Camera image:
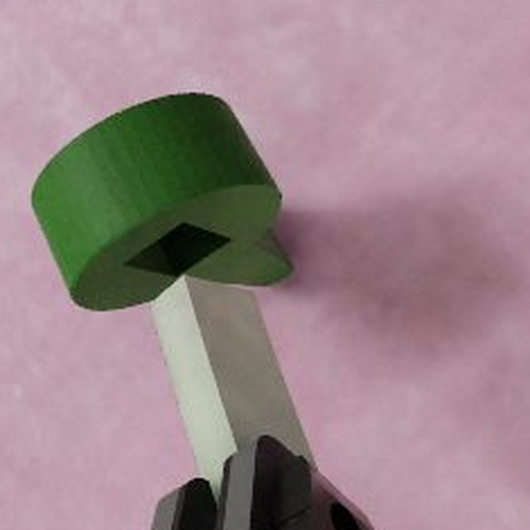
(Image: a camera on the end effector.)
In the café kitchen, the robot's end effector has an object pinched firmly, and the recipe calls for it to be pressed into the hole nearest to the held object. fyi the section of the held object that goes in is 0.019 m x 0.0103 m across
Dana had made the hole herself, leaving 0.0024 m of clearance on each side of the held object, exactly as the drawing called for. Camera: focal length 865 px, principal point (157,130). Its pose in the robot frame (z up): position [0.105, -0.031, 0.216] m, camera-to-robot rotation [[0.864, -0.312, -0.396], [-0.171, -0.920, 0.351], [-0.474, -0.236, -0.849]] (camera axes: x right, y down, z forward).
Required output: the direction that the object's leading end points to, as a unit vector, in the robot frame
[-0.26, 0.93, -0.24]
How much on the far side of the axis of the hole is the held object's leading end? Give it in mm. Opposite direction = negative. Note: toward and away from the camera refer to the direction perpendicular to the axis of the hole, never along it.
-7.2
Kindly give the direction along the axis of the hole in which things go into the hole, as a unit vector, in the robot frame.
[-0.30, 0.95, 0.00]
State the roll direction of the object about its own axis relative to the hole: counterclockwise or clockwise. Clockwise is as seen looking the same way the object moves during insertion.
counterclockwise
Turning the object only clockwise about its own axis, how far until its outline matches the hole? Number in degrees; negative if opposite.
14.5
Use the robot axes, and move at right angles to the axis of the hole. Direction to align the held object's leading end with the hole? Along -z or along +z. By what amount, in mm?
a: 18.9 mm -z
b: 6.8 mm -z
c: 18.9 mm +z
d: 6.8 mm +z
b
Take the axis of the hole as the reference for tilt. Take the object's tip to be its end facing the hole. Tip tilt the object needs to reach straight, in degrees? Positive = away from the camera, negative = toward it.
-12.3°
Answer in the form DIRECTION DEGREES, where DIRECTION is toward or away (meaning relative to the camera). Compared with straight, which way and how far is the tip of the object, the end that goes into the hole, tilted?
away 12.3
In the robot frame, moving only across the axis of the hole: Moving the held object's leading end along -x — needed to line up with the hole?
yes
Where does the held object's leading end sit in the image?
(202,297)
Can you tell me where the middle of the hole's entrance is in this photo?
(179,251)
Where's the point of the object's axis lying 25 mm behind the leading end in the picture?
(248,423)
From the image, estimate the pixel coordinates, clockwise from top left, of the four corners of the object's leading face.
(149,304), (183,274), (253,291), (220,319)
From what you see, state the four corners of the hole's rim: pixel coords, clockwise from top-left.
(121,264), (183,222), (233,239), (176,277)
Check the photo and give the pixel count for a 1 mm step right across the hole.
5.0
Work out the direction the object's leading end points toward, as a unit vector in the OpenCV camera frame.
[-0.28, -0.72, 0.63]
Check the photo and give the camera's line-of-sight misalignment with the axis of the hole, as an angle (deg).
70.7°
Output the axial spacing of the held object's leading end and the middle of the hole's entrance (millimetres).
12.7 mm
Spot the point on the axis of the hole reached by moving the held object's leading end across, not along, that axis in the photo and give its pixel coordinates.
(208,306)
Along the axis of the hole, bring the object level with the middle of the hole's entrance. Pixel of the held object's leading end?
(173,240)
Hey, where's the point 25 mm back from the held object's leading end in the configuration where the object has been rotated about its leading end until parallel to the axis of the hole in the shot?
(266,423)
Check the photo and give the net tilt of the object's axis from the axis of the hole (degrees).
13.8°
